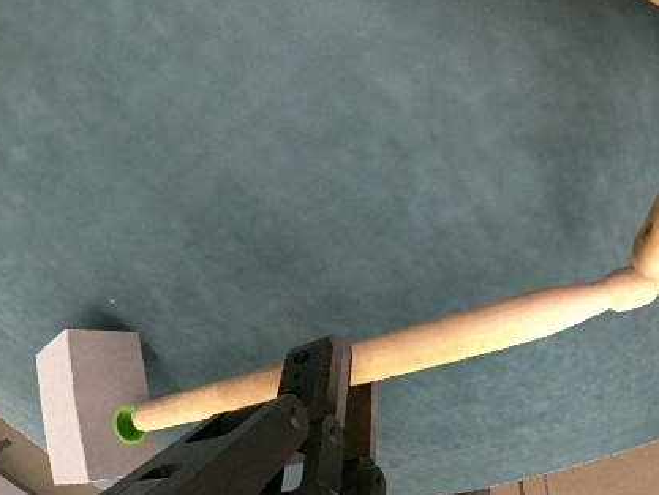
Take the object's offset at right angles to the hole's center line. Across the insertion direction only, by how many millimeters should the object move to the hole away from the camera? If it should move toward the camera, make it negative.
-5.8 mm
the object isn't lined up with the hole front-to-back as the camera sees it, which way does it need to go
forward, toward the camera
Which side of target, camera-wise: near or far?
Far.
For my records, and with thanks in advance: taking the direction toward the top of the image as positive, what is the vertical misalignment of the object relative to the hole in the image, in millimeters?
+2.0 mm
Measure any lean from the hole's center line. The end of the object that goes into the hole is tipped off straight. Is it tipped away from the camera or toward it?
toward
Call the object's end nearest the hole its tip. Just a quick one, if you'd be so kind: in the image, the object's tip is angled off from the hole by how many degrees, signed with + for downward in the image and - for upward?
-3°
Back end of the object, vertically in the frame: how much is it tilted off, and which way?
3°, down
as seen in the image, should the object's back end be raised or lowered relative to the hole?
it should be raised.
